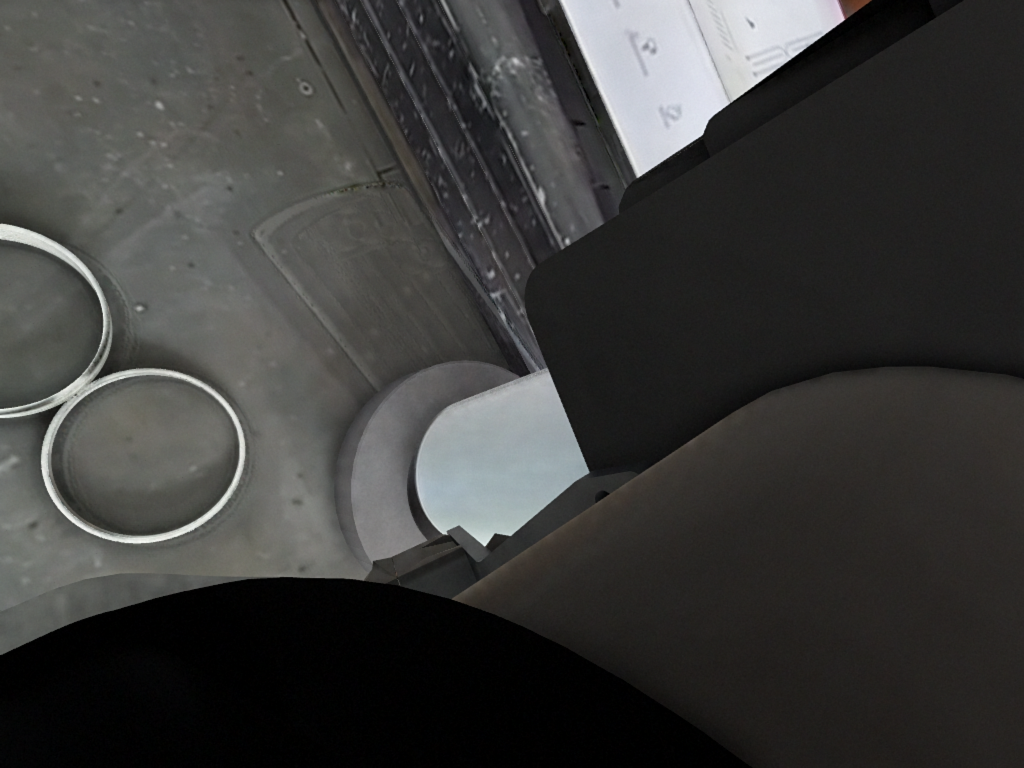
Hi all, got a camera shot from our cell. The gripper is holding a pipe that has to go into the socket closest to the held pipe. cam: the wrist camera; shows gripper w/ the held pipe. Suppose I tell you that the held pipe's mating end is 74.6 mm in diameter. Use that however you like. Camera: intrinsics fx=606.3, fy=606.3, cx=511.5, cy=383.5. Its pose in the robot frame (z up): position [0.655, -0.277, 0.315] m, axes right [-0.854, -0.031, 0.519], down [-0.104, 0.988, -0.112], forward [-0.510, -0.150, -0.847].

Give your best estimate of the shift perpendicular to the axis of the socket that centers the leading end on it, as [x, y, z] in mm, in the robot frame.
[-1.4, 6.5, 0.0]

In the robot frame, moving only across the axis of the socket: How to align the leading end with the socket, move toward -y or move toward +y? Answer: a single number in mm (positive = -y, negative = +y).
-6.5

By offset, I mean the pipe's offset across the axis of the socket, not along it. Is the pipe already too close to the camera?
Yes

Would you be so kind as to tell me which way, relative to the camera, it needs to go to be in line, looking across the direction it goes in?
Away from the camera

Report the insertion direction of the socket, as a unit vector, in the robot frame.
[0.00, 0.00, -1.00]

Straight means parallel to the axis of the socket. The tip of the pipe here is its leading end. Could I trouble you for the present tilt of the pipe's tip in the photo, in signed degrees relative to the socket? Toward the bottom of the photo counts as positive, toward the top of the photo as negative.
+5°

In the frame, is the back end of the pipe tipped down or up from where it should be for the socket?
up

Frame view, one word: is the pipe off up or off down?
up

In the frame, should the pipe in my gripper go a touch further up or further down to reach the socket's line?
down
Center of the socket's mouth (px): (474, 483)
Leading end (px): (479, 470)
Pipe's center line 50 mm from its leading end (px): (533, 462)
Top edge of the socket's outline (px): (477, 411)
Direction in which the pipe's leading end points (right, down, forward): [-0.52, 0.20, 0.83]
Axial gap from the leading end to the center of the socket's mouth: 7.9 mm
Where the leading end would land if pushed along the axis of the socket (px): (472, 470)
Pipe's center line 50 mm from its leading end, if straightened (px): (533, 471)
